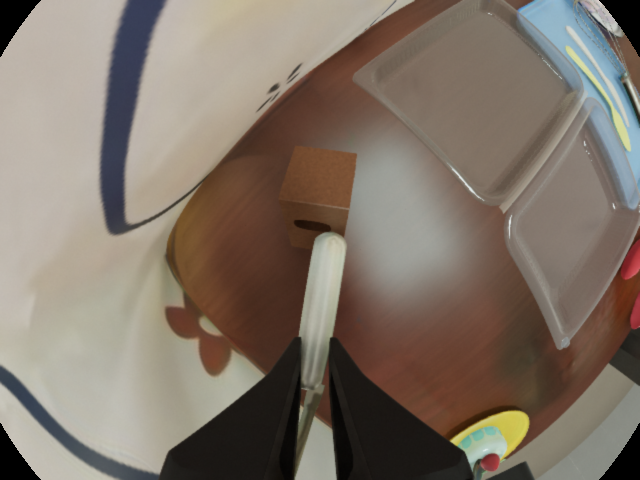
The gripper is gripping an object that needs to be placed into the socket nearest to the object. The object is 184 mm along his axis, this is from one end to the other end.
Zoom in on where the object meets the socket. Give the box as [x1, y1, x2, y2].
[270, 190, 440, 360]
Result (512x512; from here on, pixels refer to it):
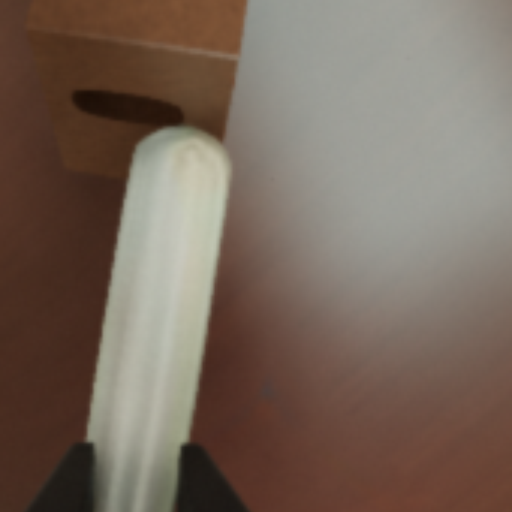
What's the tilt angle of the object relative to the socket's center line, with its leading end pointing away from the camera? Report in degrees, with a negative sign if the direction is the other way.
11
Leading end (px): [187, 131]
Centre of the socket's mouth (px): [127, 108]
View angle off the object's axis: 54°
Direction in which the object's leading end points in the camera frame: [0.16, -0.81, 0.57]
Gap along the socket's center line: 1.3 mm
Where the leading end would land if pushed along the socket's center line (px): [188, 125]
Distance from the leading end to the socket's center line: 11.6 mm
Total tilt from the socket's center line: 11°
